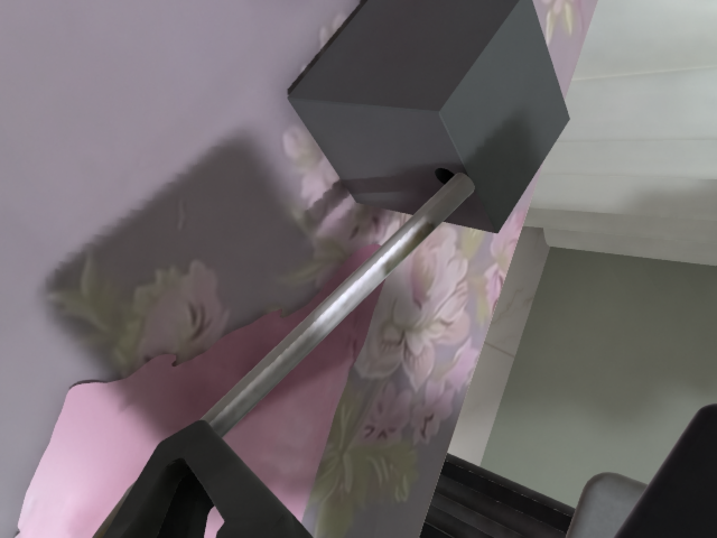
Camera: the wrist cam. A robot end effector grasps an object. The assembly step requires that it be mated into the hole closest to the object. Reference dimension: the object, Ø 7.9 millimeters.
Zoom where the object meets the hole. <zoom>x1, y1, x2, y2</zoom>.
<zoom>400, 140, 520, 260</zoom>
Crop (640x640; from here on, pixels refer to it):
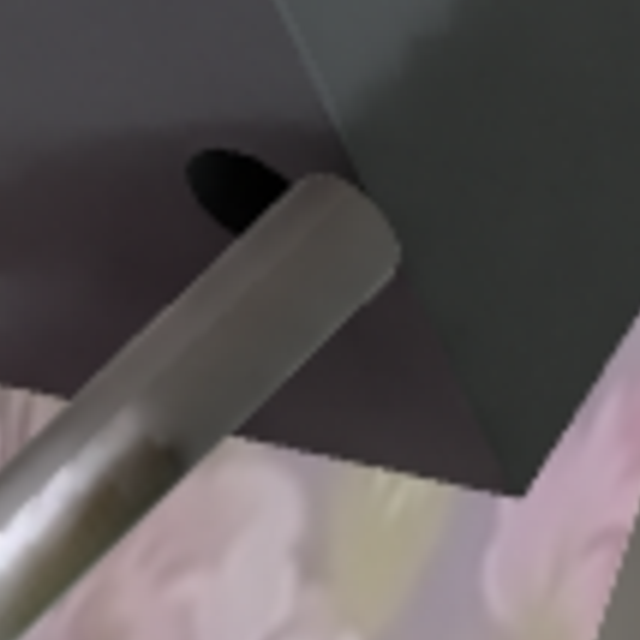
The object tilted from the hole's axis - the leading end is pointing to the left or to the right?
right
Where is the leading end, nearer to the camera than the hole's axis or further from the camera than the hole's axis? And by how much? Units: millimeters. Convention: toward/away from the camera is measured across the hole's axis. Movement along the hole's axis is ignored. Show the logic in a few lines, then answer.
Leading end at (349, 224), hole at (253, 202)
Gap along the axis ≈ 1.9 mm
Pushed straight in, it lands at (365, 201)
Its miss has a component of 62.8 px nearer to the camera
Scale that way ≈ 8.25 px/mm
Offset = 62.8 / 8.25 = 7.6 mm
=> 7.6 mm nearer
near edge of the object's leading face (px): (369, 196)
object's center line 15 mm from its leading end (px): (187, 381)
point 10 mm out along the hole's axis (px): (172, 321)
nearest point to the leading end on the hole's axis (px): (238, 224)
